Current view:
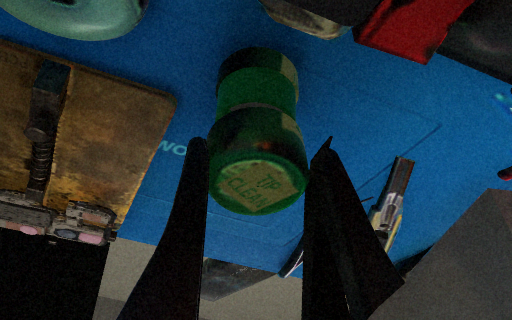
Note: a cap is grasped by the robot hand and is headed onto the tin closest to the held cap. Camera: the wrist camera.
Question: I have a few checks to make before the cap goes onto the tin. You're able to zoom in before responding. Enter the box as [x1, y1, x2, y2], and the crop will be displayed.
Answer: [180, 10, 370, 200]
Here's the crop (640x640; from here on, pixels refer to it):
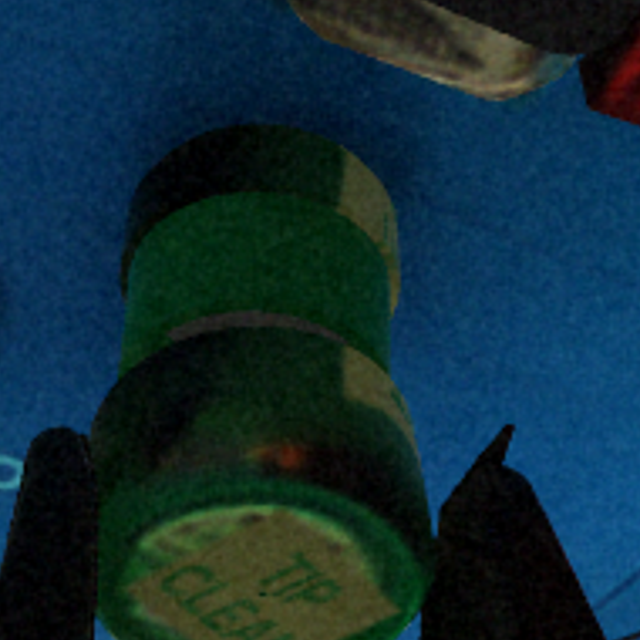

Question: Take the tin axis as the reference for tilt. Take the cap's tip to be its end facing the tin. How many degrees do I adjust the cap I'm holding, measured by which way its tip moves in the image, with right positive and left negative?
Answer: 5°

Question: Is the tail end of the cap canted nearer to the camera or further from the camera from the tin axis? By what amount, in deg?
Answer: Nearer, 10 degrees

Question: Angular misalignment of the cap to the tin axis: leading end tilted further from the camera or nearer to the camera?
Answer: Further

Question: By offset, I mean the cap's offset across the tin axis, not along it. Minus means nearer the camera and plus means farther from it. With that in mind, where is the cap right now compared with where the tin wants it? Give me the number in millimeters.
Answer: -2.1 mm

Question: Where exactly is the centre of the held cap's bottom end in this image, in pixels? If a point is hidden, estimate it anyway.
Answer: (251, 454)

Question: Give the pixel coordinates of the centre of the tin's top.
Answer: (254, 394)

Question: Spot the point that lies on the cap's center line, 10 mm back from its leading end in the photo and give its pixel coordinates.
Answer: (257, 533)

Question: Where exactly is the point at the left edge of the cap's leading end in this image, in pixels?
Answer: (87, 456)

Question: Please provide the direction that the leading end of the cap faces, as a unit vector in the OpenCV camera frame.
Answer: [-0.05, -0.70, 0.71]

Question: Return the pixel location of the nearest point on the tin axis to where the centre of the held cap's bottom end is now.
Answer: (250, 468)

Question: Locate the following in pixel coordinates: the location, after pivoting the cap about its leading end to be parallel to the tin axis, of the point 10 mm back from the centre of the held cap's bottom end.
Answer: (247, 546)

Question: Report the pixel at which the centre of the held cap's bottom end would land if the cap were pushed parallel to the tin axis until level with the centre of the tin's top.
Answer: (255, 380)
